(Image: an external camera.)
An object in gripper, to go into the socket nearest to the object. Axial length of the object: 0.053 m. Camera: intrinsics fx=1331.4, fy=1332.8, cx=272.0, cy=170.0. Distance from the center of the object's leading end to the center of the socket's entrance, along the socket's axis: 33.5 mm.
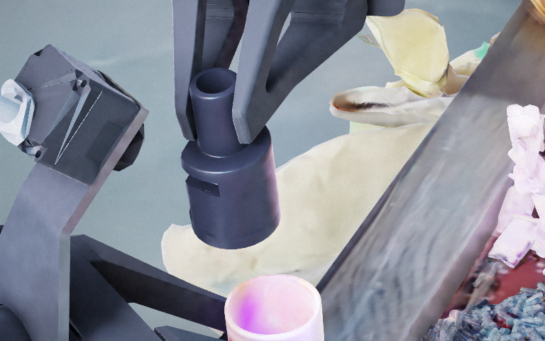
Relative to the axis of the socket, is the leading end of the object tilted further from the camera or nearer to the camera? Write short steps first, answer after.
If it were straight, the object would be seen about 53° from end-on
It's seen about 47° from end-on
Its top leans 53 - 47 = 6° nearer to the camera, so its leading end points further from the camera
Answer: further

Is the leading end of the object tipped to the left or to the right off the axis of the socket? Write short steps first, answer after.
Leading end at (236, 219)
50 mm back along its center line: (215, 89)
If it were straight, that would be at (219, 78)
The difference has a component of 4.7 px to the left
At about 3.57 px/mm, that's 4.7 / 3.57 = 1.3 mm
Its top leans asin(1.3 / 50) = 1° that way, so its leading end points to the right
Answer: right

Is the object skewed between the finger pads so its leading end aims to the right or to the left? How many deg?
0°

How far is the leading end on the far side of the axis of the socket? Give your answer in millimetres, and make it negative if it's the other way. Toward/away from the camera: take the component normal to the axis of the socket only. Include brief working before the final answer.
Leading end at (236, 219), socket at (272, 304)
Gap along the axis ≈ 33.5 mm
Pushed straight in, it lands at (246, 303)
Its miss has a component of 4.0 px further from the camera
Scale that way ≈ 2.06 px/mm
Offset = 4.0 / 2.06 = 1.9 mm
Answer: 1.9

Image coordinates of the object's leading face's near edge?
(239, 251)

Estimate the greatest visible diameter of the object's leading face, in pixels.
90 px

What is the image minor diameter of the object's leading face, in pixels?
61 px

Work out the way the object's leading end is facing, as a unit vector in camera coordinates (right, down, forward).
[0.10, 0.75, 0.66]

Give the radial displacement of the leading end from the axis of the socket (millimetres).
8.5 mm
